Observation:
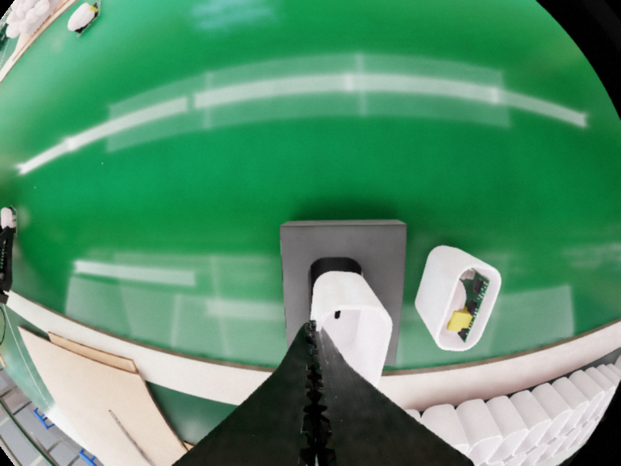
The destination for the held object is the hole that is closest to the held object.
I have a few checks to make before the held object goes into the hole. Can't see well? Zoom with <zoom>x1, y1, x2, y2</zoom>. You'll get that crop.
<zoom>250, 210, 410, 370</zoom>
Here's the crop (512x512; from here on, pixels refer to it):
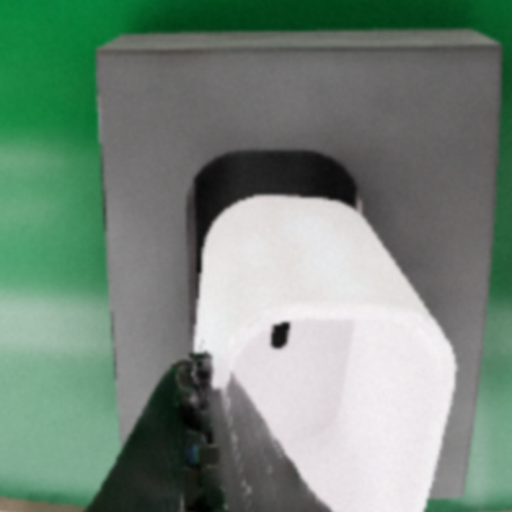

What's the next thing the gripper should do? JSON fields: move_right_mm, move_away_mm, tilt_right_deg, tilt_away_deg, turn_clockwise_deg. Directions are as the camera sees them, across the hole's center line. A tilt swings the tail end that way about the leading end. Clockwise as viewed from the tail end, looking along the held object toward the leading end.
{"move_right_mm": -1.5, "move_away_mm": -5.7, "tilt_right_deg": -8, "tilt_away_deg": 2, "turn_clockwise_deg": -7}

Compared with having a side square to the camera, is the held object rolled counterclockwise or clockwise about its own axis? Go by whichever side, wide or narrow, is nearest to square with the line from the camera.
clockwise

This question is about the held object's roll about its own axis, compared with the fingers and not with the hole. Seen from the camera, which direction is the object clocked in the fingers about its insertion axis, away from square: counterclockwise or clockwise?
clockwise

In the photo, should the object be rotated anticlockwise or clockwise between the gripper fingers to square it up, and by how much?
It should be rotated 7° anticlockwise between the fingers.

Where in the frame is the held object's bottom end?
(280, 329)

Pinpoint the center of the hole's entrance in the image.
(273, 287)

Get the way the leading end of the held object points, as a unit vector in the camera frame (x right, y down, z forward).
[-0.01, -0.13, 0.99]

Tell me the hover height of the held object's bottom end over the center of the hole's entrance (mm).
4

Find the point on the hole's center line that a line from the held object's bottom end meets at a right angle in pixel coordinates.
(272, 296)

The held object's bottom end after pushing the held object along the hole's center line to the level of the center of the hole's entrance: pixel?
(280, 319)
